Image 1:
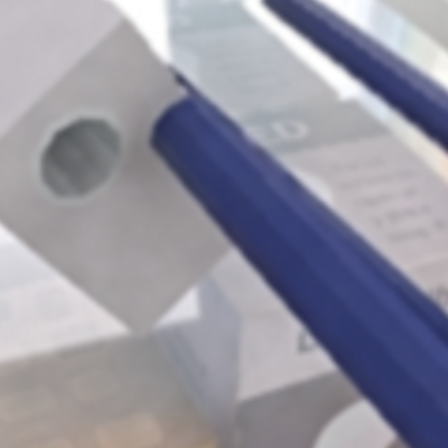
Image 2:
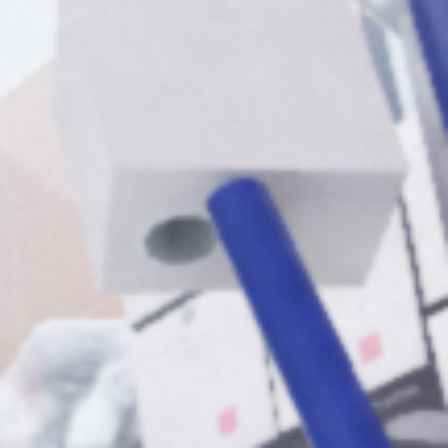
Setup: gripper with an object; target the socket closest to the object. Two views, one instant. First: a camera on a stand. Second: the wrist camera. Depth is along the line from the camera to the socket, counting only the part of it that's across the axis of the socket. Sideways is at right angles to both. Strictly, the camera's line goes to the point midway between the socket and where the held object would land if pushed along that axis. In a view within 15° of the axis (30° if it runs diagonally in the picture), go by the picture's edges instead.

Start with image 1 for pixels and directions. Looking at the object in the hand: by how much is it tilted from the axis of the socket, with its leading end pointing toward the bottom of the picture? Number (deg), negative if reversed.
-4
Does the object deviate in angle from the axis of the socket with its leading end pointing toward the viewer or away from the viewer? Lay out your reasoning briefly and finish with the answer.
Leading end at [181, 126]
30 mm back along its center line: [353, 315]
If it were straight, that would be at [351, 280]
The difference has a component of 30.1 px away from the viewer
At about 6.27 px/mm, that's 30.1 / 6.27 = 4.8 mm
Its tail end leans asin(4.8 / 30) = 9° that way, so its leading end points toward the viewer
=> Toward
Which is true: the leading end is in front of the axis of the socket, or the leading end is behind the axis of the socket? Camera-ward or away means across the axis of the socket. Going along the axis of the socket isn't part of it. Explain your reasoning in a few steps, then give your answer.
Image 1: leading end at [181, 126], socket at [81, 158]
Image 2: leading end at [236, 199], socket at [181, 240]
Let g be the gap along the axis, d the offset away from image 1's camera, and s the offset downward in image 1
s ≈ -9.8 mm
In image 1 it looks 4.7 mm out along the axis: 0.62 g + 0.78 d + 0.06 s = 4.7
In image 2 it looks 7.5 mm across the axis (right is positive): 0.97 d - 0.25 s = 7.5
Solving: g = 2.0 mm, d = 5.2 mm
=> Behind
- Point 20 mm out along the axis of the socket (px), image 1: [173, 260]
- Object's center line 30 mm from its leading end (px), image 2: [335, 412]
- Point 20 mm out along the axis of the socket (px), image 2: [218, 373]
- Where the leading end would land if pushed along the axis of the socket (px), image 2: [232, 186]
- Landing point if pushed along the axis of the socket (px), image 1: [172, 118]
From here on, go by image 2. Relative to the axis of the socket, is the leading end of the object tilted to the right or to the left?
Left
